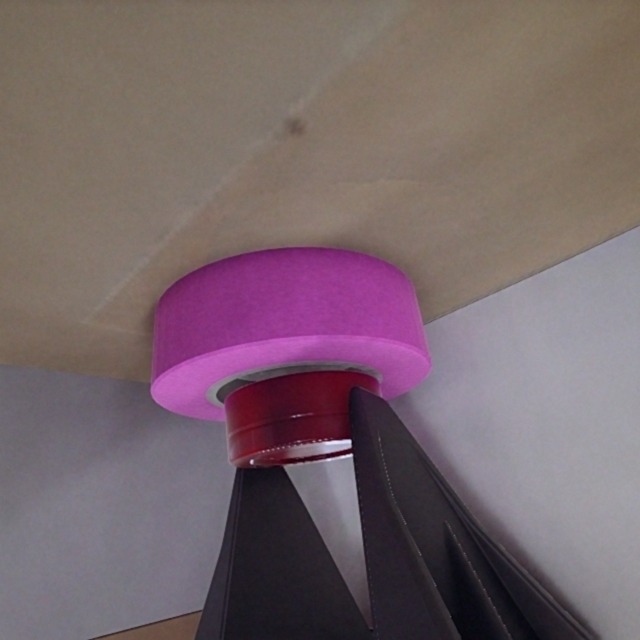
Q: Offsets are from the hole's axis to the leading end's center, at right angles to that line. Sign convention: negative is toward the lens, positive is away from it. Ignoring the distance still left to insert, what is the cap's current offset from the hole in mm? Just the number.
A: -2
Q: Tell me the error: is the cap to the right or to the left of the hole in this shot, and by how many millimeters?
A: To the right, 2 millimeters
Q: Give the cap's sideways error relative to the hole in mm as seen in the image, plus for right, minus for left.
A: +2 mm
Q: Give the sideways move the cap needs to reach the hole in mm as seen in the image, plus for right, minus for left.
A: -2 mm
